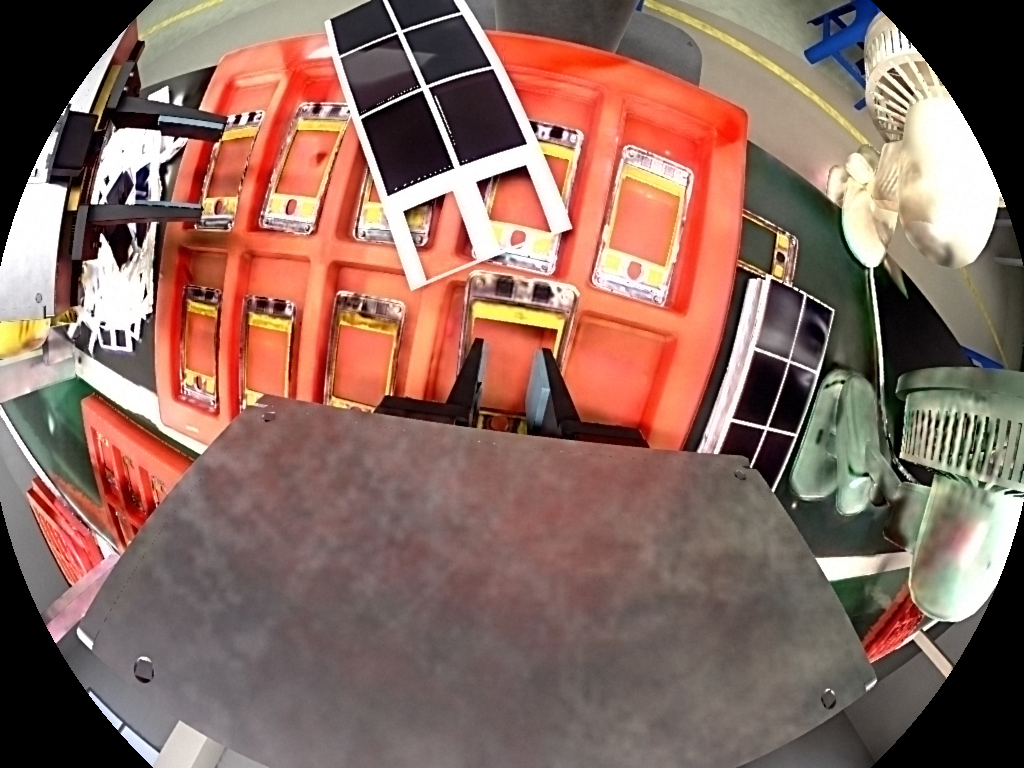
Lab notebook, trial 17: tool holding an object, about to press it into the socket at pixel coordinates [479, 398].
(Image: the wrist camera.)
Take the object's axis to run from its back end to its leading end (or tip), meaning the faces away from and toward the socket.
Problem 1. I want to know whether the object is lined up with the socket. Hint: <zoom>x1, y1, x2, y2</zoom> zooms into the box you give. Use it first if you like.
<zoom>310, 90, 770, 550</zoom>
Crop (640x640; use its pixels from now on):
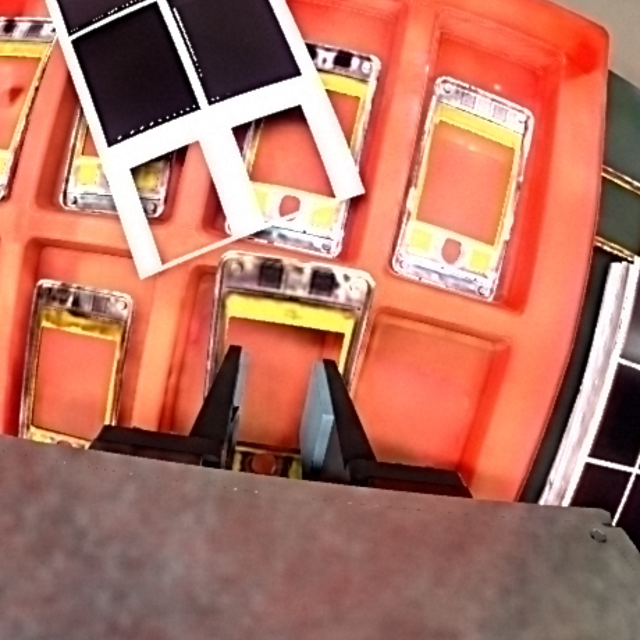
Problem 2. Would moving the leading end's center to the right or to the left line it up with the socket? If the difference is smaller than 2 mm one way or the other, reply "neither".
Left
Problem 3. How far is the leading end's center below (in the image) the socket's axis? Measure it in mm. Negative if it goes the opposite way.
-22
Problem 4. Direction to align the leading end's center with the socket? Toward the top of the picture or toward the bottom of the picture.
Down
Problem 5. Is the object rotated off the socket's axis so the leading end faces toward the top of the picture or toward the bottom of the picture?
Up
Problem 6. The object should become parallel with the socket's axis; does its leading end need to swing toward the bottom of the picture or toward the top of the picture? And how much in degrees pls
17° down
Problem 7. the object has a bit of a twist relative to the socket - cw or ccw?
ccw
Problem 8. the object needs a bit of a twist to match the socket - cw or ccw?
cw
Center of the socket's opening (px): (235, 429)
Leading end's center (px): (275, 392)
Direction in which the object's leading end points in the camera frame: [0.00, -0.51, 0.86]
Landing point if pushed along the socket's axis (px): (276, 377)
